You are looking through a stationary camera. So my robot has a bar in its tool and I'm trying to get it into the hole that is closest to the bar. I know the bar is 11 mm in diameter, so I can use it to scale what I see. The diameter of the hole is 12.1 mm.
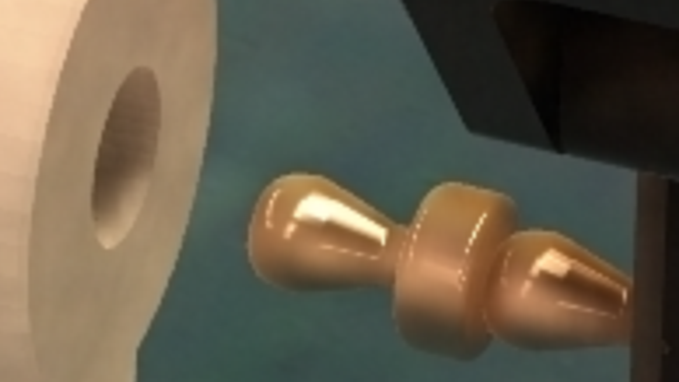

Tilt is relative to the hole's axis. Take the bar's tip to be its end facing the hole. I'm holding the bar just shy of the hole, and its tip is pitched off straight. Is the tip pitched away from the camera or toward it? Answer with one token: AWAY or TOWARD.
AWAY

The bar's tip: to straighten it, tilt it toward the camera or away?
Toward, by 2.8°.

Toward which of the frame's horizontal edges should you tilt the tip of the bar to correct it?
Toward the bottom edge

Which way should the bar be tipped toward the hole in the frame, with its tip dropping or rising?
dropping

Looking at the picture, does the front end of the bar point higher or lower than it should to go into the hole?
higher

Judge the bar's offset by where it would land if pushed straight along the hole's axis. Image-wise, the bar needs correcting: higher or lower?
Higher

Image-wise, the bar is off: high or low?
Low

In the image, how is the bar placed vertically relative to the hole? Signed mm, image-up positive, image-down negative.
-2.5 mm
